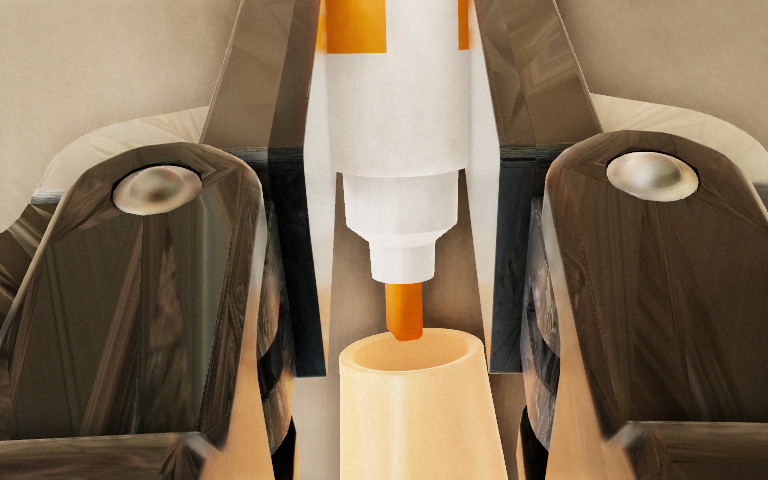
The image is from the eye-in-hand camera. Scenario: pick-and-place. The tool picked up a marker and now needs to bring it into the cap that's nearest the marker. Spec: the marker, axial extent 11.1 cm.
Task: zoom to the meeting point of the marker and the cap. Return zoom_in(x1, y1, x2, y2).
zoom_in(250, 40, 610, 400)
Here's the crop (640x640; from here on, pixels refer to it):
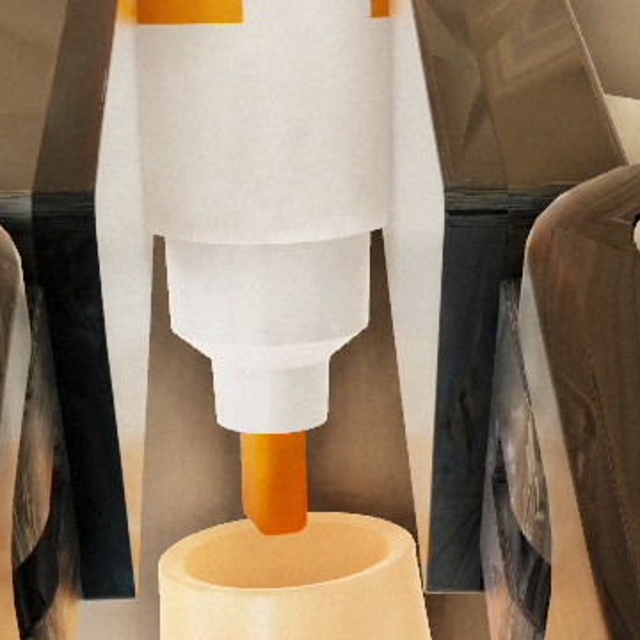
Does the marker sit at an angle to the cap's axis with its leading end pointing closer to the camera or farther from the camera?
farther
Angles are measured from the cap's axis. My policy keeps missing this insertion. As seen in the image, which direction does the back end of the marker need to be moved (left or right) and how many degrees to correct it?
Left, 4 degrees
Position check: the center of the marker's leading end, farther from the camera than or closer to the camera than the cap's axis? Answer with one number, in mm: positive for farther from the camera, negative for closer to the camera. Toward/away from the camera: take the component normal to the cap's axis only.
+3.0
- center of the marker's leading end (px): [274, 525]
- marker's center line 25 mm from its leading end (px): [264, 125]
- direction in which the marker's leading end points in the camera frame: [0.03, 0.97, 0.23]
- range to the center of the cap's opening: 9.7 cm
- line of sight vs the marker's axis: 70°
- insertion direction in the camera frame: [0.10, 0.98, 0.18]
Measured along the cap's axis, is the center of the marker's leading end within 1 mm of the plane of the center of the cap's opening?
yes
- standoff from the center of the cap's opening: 0.7 mm
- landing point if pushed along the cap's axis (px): [275, 535]
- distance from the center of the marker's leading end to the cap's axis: 3.1 mm
